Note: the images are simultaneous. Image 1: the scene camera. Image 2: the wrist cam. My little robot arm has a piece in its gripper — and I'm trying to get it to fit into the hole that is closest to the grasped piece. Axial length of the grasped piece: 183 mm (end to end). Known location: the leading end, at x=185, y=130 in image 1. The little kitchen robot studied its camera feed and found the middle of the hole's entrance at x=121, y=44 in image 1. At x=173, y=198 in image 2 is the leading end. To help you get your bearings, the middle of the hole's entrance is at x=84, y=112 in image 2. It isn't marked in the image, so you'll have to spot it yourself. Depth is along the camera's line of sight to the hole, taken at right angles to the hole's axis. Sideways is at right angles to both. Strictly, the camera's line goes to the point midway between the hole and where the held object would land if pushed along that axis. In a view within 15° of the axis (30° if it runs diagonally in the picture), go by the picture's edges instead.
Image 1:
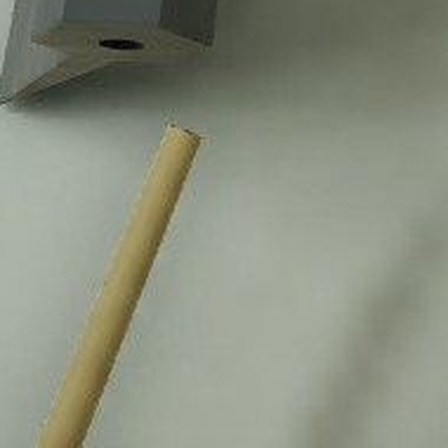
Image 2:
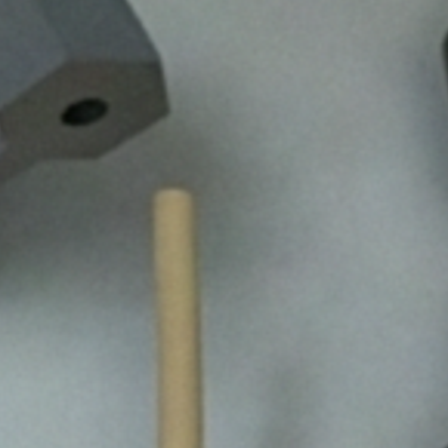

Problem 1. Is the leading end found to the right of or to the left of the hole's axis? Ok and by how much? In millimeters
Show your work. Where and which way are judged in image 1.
Leading end at x=185, y=130, hole at x=121, y=44
Gap along the axis ≈ 9.2 mm
Pushed straight in, it lands at x=194, y=54
Its miss has a component of 73.5 px to the right
Scale that way ≈ 8.47 px/mm
Offset = 73.5 / 8.47 = 8.7 mm
=> 8.7 mm right

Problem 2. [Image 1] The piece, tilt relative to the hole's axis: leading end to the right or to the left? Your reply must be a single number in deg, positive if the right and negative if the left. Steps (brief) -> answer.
Leading end at x=185, y=130
30 mm back along its center line: x=77, y=399
If it were straight, that would be at x=151, y=419
The difference has a component of 76.4 px to the left
At about 9.5 px/mm, that's 76.4 / 9.5 = 8.0 mm
Its tail end leans asin(8.0 / 30) = 15° that way, so its leading end points to the right
=> 15

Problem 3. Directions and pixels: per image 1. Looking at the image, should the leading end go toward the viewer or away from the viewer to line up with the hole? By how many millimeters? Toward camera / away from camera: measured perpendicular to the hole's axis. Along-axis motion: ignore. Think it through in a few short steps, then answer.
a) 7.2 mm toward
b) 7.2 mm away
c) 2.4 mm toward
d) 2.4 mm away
Image 1: leading end at x=185, y=130, hole at x=121, y=44
Image 2: leading end at x=173, y=198, hole at x=84, y=112
Let g be the gap along the axis, d the offset away from image 1's camera, and s the offset to the right in image 1
s ≈ 8.7 mm
In image 1 it looks 9.4 mm out along the axis: 0.97 g + 0.22 d - 0.01 s = 9.4
In image 2 it looks 4.6 mm across the axis (right is positive): -0.69 d + 0.72 s = 4.6
Solving: g = 9.2 mm, d = 2.4 mm
=> c

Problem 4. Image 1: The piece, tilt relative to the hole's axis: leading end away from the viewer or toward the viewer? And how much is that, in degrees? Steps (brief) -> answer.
If it were straight, the piece would be seen about 81° from end-on
It's seen about 92° from end-on
Its tail end leans 92 - 81 = 11° away from the viewer, so its leading end points toward the viewer
=> 11 degrees toward
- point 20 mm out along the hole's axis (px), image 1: x=95, y=223
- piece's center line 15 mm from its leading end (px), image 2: x=178, y=323
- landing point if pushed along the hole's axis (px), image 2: x=140, y=132

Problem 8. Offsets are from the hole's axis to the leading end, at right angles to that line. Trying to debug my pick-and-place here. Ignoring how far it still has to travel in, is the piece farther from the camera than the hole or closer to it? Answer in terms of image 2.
Farther

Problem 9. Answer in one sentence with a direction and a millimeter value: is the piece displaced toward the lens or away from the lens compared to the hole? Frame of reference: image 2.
It is displaced 7.8 mm away from the lens.
